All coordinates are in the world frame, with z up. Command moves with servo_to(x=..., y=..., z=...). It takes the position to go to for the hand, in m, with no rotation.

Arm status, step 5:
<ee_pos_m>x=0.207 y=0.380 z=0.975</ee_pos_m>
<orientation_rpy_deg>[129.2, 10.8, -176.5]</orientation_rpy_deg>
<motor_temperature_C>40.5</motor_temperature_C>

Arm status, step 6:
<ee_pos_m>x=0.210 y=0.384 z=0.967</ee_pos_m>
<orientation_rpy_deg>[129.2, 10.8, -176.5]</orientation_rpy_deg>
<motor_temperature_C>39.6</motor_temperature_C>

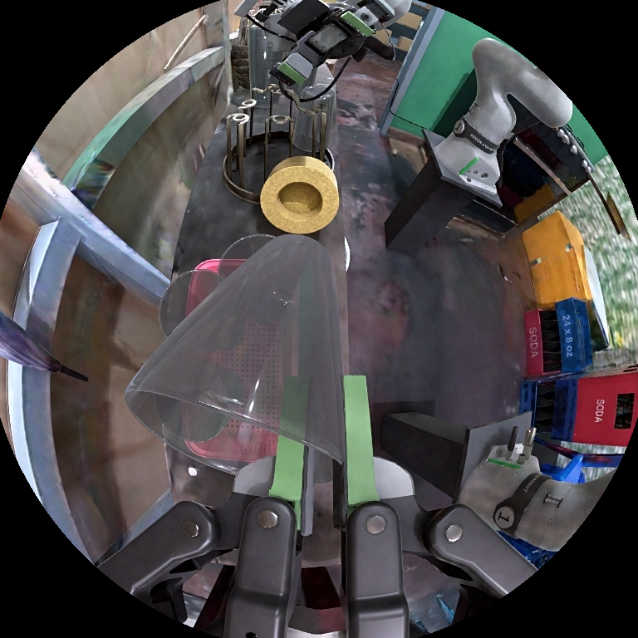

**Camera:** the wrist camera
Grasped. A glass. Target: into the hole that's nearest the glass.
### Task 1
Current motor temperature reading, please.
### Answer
39.6 C

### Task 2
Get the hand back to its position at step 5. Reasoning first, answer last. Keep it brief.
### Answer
Now at x=0.210 y=0.384 z=0.967
Move by x=-0.003 y=-0.004 z=0.008
x: 0.210 - 0.003 = 0.207
y: 0.384 - 0.004 = 0.380
z: 0.967 + 0.008 = 0.975
Final answer: servo_to(x=0.207, y=0.380, z=0.975)

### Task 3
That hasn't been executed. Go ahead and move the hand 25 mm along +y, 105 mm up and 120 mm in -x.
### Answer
servo_to(x=0.090, y=0.409, z=1.072)
